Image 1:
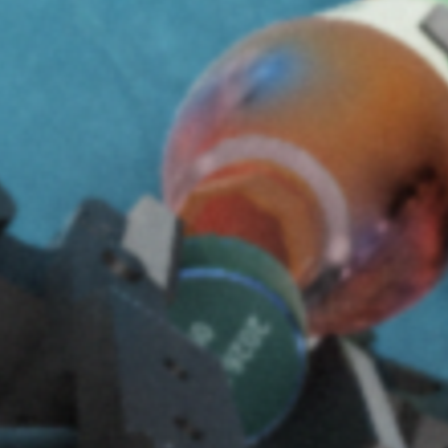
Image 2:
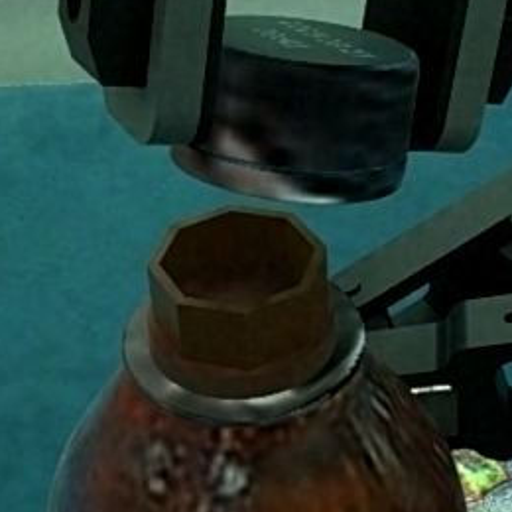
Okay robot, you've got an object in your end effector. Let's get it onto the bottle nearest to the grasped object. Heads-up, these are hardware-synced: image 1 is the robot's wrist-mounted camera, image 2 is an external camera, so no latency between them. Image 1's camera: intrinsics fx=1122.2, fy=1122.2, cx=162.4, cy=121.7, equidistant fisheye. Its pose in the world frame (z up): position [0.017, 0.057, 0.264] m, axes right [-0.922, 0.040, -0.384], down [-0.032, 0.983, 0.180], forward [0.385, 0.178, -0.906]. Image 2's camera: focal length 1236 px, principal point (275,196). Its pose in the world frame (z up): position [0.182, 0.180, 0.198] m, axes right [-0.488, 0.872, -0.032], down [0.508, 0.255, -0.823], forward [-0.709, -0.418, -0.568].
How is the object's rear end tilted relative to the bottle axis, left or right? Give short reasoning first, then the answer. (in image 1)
Leading end at (210,324)
10 mm back along its center line: (207,348)
If it were straight, that would be at (186,348)
The difference has a component of 20.8 px right
At about 6.65 px/mm, that's 20.8 / 6.65 = 3.1 mm
Its rear end leans asin(3.1 / 10) = 18° that way, so its leading end points left
So: Right
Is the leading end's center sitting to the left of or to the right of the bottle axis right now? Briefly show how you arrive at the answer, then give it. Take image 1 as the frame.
Leading end at (210,324), bottle at (230,252)
Gap along the axis ≈ 14.9 mm
Pushed straight on, it lands at (242,293)
Its miss has a component of 12.2 px right
Scale that way ≈ 5.9 px/mm
Offset = 12.2 / 5.9 = 2.1 mm
So: Right
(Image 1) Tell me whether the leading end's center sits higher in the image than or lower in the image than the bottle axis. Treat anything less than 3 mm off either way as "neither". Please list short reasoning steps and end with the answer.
Leading end at (210,324), bottle at (230,252)
Gap along the axis ≈ 14.9 mm
Pushed straight on, it lands at (242,293)
Its miss has a component of 39.4 px toward the bottom of the picture
Scale that way ≈ 5.85 px/mm
Offset = 39.4 / 5.85 = 6.7 mm
So: Lower
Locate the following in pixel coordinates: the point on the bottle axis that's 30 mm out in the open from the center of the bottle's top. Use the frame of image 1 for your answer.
(158,314)
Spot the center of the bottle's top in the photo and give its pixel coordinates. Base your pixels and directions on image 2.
(236,255)
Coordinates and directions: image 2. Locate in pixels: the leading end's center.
(286,165)
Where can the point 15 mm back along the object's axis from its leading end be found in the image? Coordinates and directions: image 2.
(301,43)
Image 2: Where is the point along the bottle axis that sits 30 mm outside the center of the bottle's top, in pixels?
(223,48)
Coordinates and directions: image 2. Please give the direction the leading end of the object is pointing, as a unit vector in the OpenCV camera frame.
[-0.12, 0.94, 0.32]
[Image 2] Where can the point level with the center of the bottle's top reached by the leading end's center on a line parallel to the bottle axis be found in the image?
(289,262)
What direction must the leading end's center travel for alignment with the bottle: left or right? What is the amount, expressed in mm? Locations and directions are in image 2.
Left, 6.8 mm
